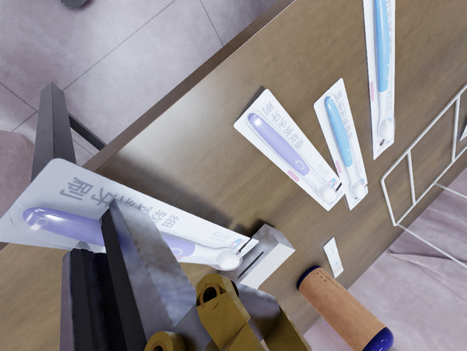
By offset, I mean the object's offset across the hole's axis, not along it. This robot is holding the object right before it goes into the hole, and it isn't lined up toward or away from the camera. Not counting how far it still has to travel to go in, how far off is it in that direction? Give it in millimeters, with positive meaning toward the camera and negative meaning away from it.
-7.4 mm
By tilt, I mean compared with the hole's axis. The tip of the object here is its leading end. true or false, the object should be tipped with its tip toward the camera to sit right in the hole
true
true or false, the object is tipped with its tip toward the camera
false
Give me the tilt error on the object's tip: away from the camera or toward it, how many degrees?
Away from the camera, 14.8°
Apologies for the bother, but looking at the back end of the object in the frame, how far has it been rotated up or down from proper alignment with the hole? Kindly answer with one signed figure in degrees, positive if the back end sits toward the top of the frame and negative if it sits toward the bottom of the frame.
-1.9°
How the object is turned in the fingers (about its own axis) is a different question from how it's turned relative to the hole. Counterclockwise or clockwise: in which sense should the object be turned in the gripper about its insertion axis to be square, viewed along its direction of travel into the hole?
Counterclockwise
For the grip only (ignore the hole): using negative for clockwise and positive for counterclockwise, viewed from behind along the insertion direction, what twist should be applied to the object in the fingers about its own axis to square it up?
7.6°
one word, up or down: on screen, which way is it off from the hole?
up
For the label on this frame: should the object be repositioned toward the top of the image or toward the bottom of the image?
Bottom
